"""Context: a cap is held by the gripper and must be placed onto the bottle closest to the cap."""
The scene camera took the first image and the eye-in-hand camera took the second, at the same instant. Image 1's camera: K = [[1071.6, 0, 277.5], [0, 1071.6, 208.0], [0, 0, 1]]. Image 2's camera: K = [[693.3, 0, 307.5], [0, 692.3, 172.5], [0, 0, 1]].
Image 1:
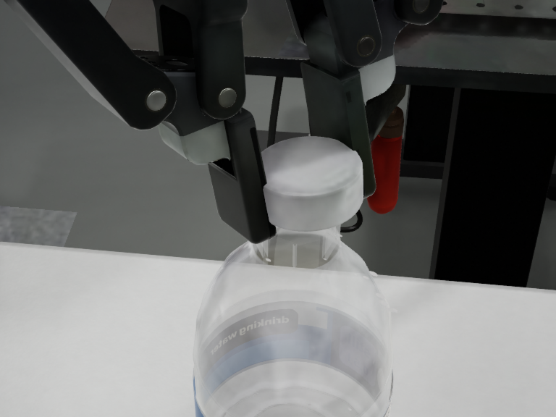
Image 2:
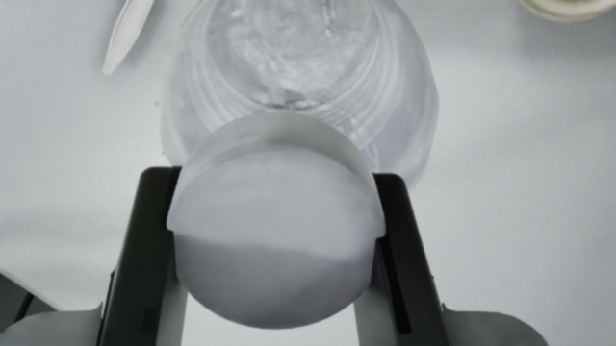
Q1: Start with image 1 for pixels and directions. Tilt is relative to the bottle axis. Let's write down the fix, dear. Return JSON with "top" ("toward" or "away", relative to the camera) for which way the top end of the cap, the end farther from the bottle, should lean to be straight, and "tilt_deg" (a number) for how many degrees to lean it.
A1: {"top": "toward", "tilt_deg": 6}
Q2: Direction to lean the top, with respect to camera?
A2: Toward the camera.
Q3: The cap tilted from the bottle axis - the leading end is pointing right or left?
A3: Right
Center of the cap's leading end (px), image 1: [309, 200]
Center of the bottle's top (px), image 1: [295, 215]
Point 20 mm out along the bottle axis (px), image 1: [296, 158]
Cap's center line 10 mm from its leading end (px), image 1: [307, 170]
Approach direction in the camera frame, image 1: [0.00, 0.75, 0.66]
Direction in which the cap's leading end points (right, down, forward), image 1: [0.07, 0.81, 0.58]
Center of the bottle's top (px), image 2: [305, 192]
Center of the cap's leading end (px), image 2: [276, 201]
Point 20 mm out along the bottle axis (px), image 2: [310, 251]
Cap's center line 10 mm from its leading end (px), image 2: [276, 237]
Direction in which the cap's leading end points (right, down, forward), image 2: [-0.04, -0.45, 0.89]
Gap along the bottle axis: 0.34 cm
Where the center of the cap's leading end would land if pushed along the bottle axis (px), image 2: [277, 193]
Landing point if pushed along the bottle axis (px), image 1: [308, 210]
